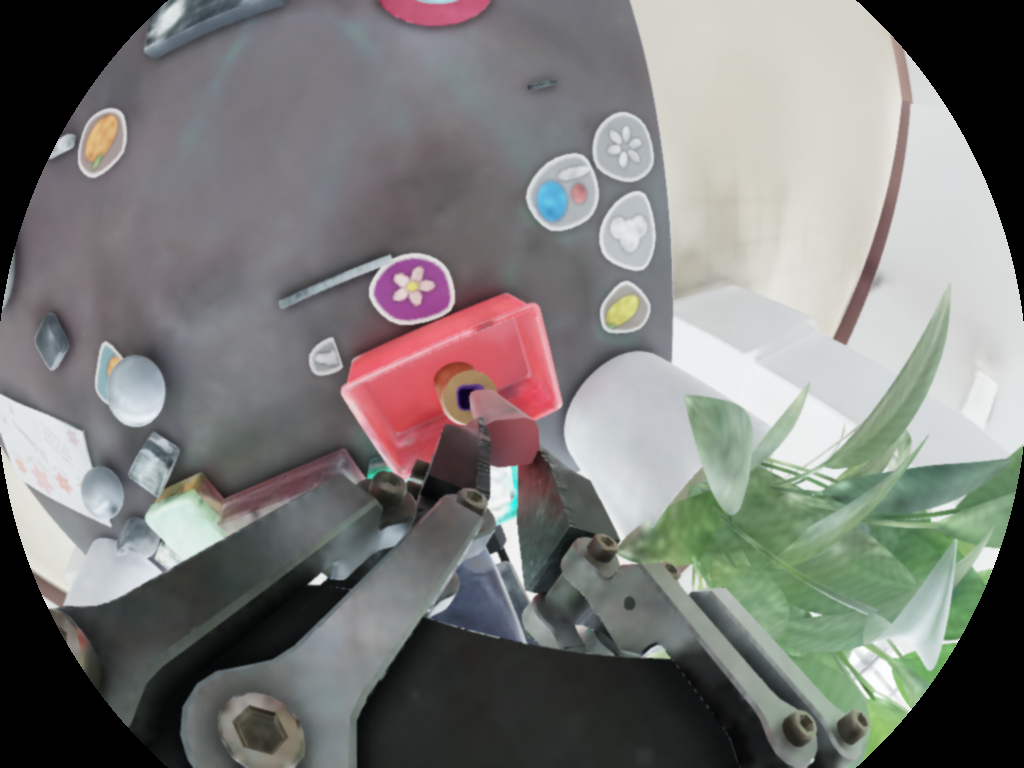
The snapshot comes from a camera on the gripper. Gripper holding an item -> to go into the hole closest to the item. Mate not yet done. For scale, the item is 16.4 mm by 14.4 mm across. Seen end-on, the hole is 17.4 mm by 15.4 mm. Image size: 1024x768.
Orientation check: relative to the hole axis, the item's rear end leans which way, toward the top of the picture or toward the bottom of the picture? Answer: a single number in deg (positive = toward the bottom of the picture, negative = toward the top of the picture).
9.5
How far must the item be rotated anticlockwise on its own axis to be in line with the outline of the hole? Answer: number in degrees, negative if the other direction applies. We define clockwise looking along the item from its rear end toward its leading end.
-1.0
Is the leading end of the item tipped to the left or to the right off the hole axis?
Right
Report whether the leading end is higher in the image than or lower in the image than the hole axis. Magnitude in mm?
Lower, 3.7 mm
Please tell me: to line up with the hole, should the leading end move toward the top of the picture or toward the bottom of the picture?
Up
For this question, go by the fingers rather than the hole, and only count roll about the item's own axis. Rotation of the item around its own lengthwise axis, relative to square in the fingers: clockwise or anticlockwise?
Anticlockwise
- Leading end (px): [482, 401]
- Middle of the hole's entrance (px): [471, 397]
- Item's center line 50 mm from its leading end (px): [489, 411]
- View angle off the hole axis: 10.2°
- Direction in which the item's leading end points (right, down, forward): [-0.15, -0.05, 0.99]
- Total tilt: 11.7°
